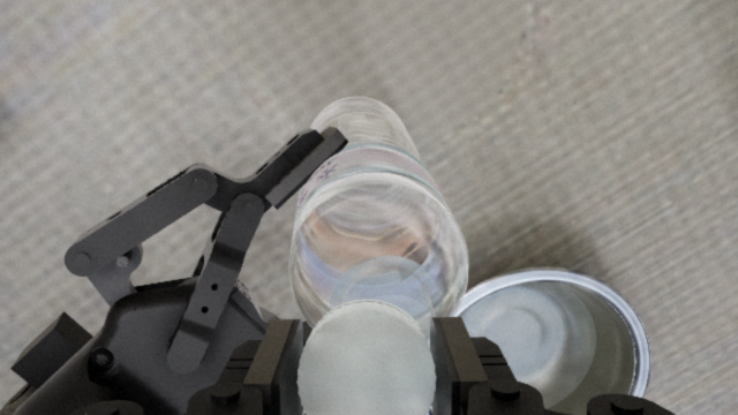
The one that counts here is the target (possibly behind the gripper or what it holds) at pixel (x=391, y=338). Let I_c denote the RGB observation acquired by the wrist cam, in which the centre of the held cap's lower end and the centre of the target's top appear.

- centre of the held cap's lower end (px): [367, 364]
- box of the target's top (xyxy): [342, 294, 439, 380]
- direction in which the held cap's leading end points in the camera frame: [0.02, 0.02, 1.00]
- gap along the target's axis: 1.31 cm
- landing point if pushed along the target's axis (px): [363, 336]
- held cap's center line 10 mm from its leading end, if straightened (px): [369, 389]
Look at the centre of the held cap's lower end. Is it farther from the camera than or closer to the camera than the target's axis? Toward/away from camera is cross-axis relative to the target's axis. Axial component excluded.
closer
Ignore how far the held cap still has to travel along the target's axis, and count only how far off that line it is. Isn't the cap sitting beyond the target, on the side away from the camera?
No
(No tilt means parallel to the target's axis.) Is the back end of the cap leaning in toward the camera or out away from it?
toward
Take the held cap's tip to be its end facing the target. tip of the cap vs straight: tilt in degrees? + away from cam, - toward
+20°
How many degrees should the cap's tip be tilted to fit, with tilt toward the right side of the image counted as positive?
-2°
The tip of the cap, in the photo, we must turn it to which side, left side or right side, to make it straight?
left
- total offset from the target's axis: 0.71 cm
